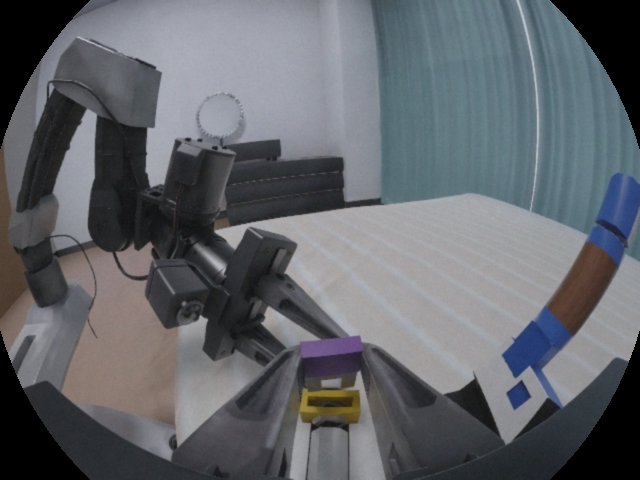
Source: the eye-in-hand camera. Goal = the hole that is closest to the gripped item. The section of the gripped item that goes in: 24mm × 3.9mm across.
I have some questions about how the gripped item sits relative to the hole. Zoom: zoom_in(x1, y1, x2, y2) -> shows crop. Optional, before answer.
zoom_in(290, 310, 410, 430)
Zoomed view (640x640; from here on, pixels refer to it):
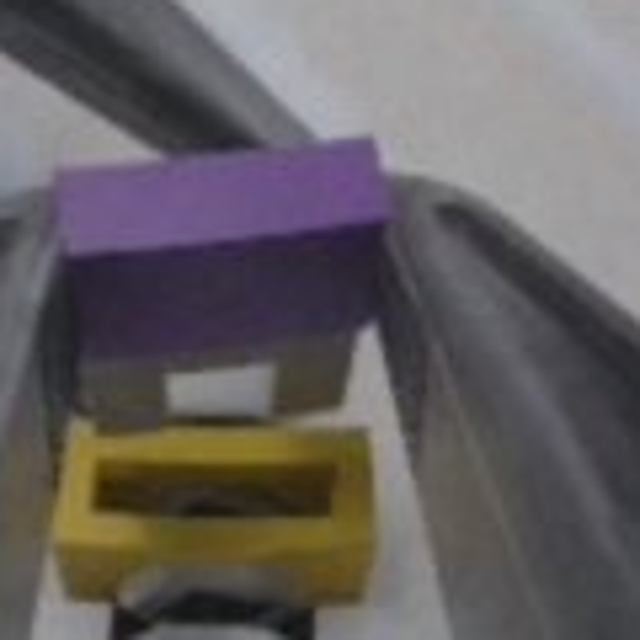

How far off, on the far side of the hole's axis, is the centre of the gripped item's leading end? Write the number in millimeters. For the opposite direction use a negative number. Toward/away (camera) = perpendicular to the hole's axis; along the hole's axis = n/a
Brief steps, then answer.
Bottom at (217, 419), hole at (215, 489)
Gap along the axis ≈ 7.9 mm
Pushed straight in, it lands at (217, 455)
Its miss has a component of 34.7 px further from the camera
Scale that way ≈ 8.08 px/mm
Offset = 34.7 / 8.08 = 4.3 mm
Final answer: 4.3

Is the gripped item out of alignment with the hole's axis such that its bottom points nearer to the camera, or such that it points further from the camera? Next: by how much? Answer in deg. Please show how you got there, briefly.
If it were straight, the gripped item would be seen about 30° from end-on
It's seen about 23° from end-on
Its rear end leans 30 - 23 = 7° nearer to the camera, so its bottom points further from the camera
Final answer: Further, 7 degrees

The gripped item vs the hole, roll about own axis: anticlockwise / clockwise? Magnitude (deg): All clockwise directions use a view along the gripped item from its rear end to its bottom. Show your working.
Across its bottom, its midline runs from (103, 430) to (330, 404)
Matched to the hole, that would run from (103, 415) to (332, 419)
So it's rolled about 9° anticlockwise
Final answer: Anticlockwise, 9 degrees

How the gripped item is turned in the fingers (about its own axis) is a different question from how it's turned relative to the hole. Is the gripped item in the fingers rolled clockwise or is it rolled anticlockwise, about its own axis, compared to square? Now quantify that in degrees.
Anticlockwise, 6 degrees
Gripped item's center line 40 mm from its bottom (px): (222, 213)
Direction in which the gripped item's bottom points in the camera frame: [0.03, 0.87, 0.50]
